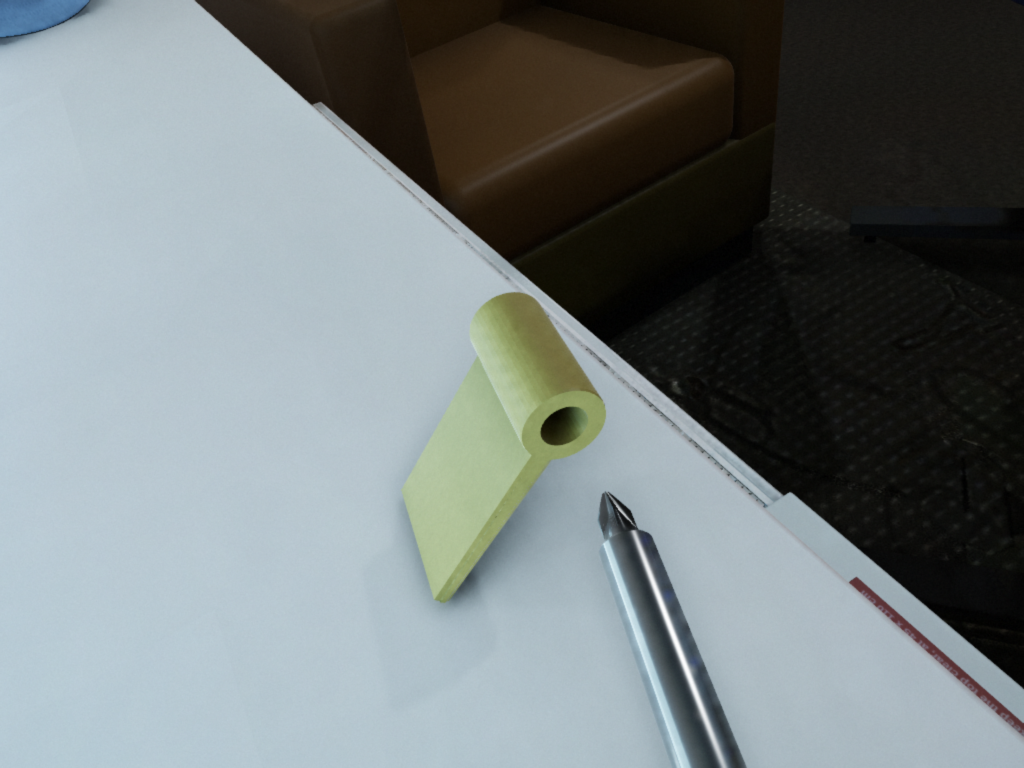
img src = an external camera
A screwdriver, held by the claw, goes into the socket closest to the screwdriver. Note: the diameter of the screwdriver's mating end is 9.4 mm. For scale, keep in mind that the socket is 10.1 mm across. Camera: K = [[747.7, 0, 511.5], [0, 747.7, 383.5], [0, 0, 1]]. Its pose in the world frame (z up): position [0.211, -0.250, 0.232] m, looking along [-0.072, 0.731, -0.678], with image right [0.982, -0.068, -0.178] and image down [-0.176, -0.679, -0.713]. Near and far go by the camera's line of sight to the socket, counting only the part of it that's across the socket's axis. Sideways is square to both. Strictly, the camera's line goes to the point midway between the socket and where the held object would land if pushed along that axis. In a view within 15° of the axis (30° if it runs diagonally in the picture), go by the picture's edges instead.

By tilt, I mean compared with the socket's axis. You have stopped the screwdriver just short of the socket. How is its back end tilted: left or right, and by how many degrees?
Left, 8°
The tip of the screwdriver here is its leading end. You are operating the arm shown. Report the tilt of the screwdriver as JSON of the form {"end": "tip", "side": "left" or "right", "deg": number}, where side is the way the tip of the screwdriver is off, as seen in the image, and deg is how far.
{"end": "tip", "side": "right", "deg": 8}
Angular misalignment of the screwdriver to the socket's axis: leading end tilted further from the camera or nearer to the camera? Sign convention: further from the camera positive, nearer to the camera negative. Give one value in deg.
-1
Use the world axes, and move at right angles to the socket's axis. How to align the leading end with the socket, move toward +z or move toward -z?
-z
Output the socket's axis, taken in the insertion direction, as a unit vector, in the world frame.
[-0.26, 0.97, 0.00]
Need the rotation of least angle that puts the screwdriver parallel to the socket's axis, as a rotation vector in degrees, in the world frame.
[-2, -1, 7]
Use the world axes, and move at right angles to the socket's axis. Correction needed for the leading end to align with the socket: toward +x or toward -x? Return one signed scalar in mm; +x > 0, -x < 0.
-0.3
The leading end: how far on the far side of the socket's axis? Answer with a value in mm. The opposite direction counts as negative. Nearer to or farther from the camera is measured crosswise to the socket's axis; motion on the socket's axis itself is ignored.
-0.7
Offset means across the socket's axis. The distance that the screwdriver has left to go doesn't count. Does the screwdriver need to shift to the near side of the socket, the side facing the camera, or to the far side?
far
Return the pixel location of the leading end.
x=605, y=492
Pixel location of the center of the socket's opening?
x=564, y=426
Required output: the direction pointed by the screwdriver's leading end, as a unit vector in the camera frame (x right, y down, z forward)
[-0.21, -0.68, 0.70]
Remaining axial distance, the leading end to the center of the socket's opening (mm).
19.1 mm
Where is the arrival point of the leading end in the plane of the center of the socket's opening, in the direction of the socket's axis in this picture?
x=565, y=423
